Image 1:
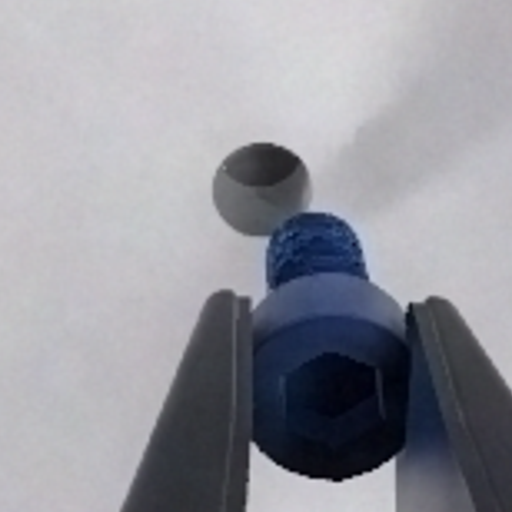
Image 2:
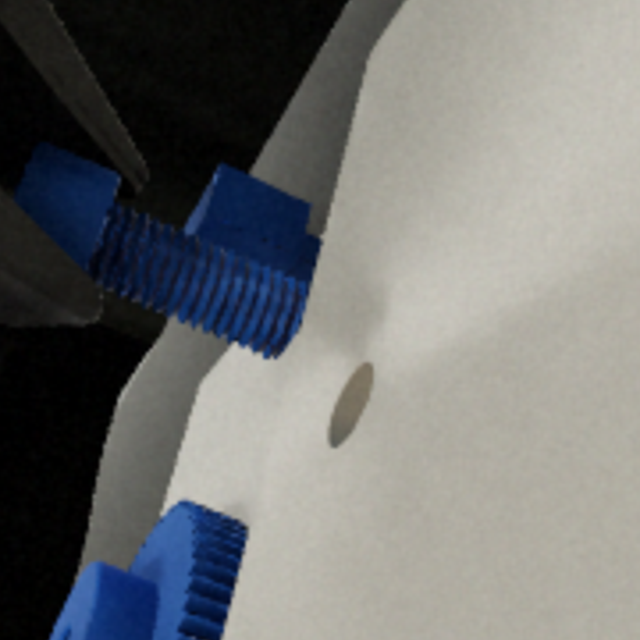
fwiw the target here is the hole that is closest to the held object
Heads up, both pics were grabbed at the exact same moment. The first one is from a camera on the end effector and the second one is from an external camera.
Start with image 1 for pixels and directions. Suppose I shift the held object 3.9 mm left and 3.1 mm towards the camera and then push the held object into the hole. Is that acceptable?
Yes. It's already straight, so go ahead.
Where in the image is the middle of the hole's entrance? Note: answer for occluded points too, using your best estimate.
(262, 190)
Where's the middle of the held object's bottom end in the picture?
(313, 254)
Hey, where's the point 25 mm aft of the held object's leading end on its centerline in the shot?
(327, 381)
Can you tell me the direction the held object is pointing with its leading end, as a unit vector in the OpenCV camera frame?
[0.02, -0.40, 0.92]
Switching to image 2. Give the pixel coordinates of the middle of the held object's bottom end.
(289, 322)
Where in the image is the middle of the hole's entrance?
(349, 404)
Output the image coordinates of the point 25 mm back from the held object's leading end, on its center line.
(45, 221)
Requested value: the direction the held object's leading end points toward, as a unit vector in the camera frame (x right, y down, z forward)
[0.92, 0.35, 0.19]
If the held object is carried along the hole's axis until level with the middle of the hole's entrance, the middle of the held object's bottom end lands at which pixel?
(371, 358)
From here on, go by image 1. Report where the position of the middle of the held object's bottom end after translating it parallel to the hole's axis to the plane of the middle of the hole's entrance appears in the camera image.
(308, 218)
